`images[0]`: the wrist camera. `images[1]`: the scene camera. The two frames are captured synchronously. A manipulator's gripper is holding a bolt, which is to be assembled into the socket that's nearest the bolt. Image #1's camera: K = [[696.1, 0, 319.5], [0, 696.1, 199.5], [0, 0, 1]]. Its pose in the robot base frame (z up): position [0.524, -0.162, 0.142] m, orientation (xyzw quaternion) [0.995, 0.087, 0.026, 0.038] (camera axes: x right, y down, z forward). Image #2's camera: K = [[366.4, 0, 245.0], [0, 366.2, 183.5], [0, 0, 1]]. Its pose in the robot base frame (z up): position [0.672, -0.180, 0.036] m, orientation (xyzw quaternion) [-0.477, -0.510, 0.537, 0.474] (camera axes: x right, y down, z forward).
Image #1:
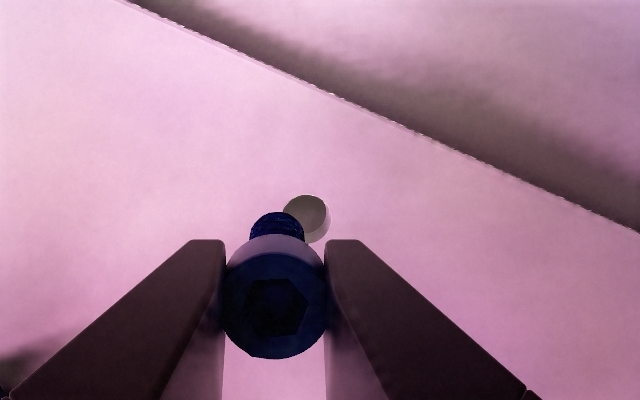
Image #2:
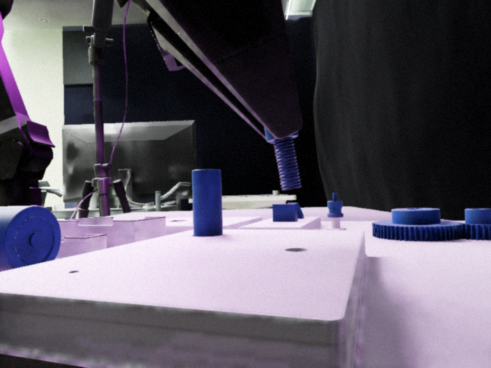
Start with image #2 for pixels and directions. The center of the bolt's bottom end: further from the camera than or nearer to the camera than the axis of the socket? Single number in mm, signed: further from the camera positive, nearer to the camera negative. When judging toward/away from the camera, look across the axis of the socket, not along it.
+4.8

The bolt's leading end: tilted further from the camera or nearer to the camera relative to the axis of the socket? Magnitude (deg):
Further, 1 degree

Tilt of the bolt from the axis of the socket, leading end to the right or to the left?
Right

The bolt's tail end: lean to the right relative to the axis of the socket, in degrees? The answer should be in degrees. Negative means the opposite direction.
-8

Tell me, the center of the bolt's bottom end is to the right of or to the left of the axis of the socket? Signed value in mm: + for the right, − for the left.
-1.2

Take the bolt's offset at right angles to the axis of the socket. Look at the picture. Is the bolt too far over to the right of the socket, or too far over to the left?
left
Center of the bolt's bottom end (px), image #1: (277, 237)
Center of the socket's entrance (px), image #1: (306, 219)
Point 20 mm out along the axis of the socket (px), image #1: (309, 232)
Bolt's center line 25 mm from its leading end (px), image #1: (273, 295)
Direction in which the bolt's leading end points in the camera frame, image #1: [-0.04, -0.22, 0.97]
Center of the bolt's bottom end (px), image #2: (291, 188)
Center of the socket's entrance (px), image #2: (296, 249)
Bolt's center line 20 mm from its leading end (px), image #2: (283, 139)
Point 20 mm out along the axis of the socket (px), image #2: (295, 197)
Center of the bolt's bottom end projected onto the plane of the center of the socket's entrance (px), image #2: (293, 247)
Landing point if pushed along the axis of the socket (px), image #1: (279, 220)

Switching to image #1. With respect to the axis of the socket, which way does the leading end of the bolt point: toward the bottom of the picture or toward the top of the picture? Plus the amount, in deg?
Up, 8 degrees

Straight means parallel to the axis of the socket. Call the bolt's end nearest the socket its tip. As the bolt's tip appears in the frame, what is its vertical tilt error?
Tip tilted up
